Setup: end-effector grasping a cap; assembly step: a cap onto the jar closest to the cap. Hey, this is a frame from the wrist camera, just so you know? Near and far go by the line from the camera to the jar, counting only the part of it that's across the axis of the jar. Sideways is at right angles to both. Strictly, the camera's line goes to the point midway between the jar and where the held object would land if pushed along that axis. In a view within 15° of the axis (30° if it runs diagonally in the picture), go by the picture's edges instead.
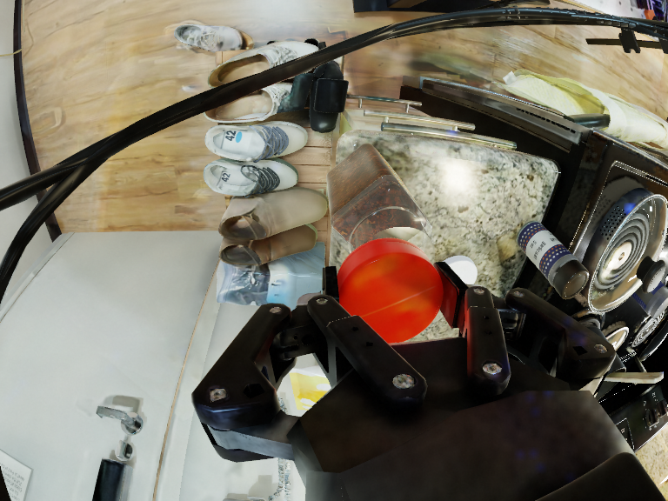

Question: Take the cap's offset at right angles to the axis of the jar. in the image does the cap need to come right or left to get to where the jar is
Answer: right
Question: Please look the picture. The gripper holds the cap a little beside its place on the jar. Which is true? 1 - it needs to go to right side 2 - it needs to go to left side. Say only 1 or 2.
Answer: 1
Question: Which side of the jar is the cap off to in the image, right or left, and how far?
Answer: Left, 10 mm
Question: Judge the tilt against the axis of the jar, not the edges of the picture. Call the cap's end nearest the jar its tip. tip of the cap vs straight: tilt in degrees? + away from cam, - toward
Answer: +13°
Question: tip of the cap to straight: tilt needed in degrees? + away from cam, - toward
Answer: -13°
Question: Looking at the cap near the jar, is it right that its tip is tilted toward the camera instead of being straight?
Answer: No
